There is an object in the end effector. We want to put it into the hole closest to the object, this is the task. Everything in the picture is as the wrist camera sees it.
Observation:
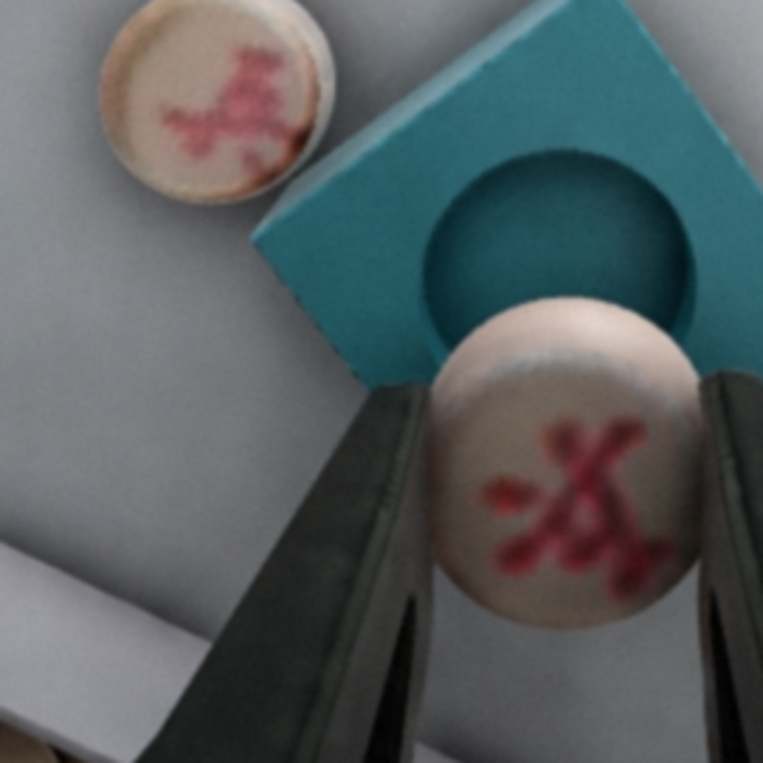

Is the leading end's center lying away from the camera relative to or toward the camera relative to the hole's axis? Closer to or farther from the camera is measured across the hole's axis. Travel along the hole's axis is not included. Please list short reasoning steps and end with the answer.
Leading end at [568, 425], hole at [559, 288]
Gap along the axis ≈ 16.5 mm
Pushed straight in, it lands at [559, 349]
Its miss has a component of 60.6 px away from the camera
Scale that way ≈ 9.2 px/mm
Offset = 60.6 / 9.2 = 6.6 mm
=> away

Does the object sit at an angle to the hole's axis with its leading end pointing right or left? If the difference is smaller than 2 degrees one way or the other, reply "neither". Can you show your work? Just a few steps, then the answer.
Leading end at [568, 425]
10 mm back along its center line: [565, 496]
If it were straight, that would be at [575, 485]
The difference has a component of 10.7 px left
At about 12.13 px/mm, that's 10.7 / 12.13 = 0.9 mm
Its back end leans asin(0.9 / 10) = 5° that way, so its leading end points right
=> right

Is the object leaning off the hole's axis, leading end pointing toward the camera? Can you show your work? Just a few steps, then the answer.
Leading end at [568, 425]
10 mm back along its center line: [565, 496]
If it were straight, that would be at [575, 485]
The difference has a component of 9.6 px away from the camera
At about 11.94 px/mm, that's 9.6 / 11.94 = 0.8 mm
Its back end leans asin(0.8 / 10) = 5° that way, so its leading end points toward the camera
=> yes

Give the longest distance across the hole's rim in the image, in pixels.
283 px

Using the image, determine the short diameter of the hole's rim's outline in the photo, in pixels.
273 px

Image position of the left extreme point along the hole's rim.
[418, 309]
